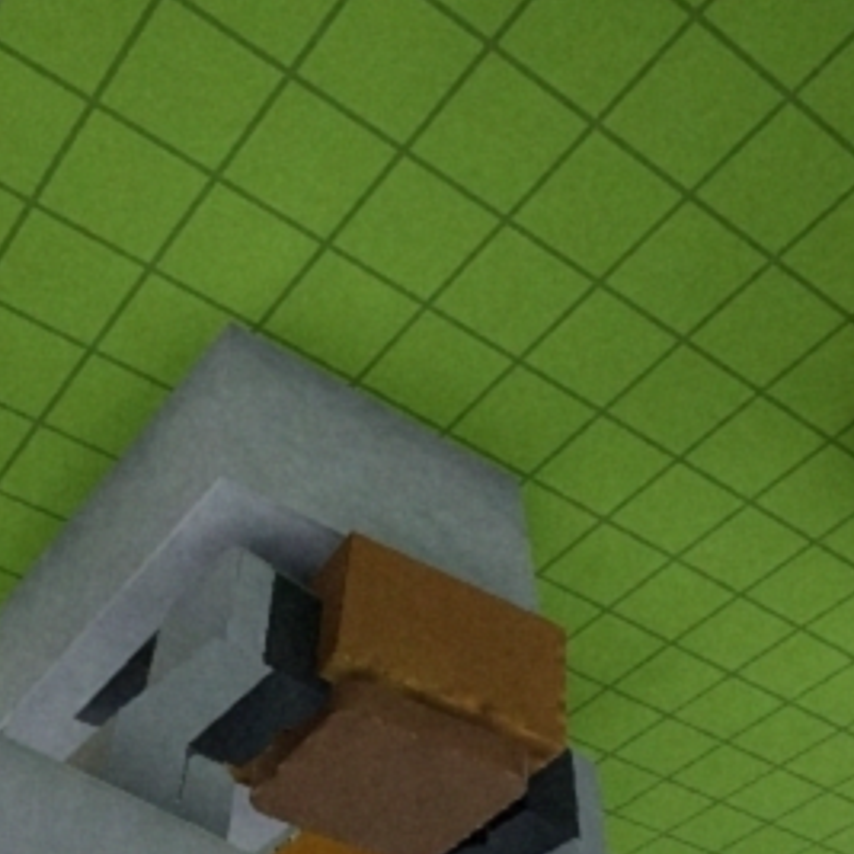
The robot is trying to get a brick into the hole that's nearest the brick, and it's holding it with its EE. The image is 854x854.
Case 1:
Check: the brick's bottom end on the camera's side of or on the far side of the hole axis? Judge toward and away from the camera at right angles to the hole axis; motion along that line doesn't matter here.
Camera's side
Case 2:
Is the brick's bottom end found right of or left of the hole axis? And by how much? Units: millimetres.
Right, 23.0 mm
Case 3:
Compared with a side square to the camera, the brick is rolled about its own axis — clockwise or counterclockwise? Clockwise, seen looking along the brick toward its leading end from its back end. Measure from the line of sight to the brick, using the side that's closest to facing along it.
Clockwise
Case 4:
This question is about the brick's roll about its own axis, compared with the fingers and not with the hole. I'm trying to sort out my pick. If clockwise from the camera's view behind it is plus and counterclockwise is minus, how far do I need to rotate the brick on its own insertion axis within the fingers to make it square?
9.8°
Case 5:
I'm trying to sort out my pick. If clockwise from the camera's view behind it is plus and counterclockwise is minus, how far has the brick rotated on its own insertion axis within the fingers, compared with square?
-9.8°
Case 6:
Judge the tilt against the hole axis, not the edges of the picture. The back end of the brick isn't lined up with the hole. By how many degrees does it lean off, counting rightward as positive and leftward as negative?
-7.2°
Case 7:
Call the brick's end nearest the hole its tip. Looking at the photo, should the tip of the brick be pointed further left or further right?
It should be pointed further left.
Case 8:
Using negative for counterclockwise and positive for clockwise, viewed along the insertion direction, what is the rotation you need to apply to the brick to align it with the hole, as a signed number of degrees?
+7.3°
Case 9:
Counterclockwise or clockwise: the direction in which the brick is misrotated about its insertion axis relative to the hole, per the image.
counterclockwise
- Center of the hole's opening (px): [233, 699]
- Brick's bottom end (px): [399, 643]
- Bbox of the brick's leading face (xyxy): [241, 528, 567, 739]
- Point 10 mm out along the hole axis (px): [230, 757]
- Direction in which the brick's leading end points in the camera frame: [0.08, -0.76, 0.65]
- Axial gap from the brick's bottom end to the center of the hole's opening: 3.9 mm
